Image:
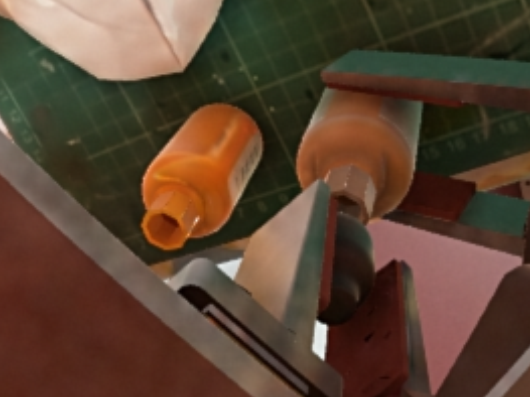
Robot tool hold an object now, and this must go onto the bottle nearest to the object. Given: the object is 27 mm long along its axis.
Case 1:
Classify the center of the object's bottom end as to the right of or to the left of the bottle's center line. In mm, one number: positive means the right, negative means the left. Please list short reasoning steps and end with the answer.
Leading end at (332, 248), bottle at (341, 215)
Gap along the axis ≈ 15.8 mm
Pushed straight on, it lands at (341, 214)
Its miss has a component of 0.5 px to the right
Scale that way ≈ 3.9 px/mm
Offset = 0.5 / 3.9 = 0.1 mm
=> 0.1
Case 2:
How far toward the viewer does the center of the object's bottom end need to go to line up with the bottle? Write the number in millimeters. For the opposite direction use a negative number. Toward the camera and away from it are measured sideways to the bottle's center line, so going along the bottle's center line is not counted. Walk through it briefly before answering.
Leading end at (332, 248), bottle at (341, 215)
Gap along the axis ≈ 15.8 mm
Pushed straight on, it lands at (341, 214)
Its miss has a component of 1.2 px toward the viewer
Scale that way ≈ 3.3 px/mm
Offset = 1.2 / 3.3 = 0.4 mm
=> -0.4
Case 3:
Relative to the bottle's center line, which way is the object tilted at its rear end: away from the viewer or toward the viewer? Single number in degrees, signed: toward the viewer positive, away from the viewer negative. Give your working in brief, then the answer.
Leading end at (332, 248)
20 mm back along its center line: (332, 289)
If it were straight, that would be at (317, 299)
The difference has a component of 12.4 px toward the viewer
At about 3.65 px/mm, that's 12.4 / 3.65 = 3.4 mm
Its rear end leans asin(3.4 / 20) = 10° that way, so its leading end points away from the viewer
=> 10
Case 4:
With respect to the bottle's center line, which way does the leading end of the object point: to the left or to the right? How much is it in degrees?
Left, 7°
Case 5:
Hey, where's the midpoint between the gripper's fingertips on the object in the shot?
(332, 255)
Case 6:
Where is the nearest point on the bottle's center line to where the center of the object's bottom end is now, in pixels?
(331, 249)
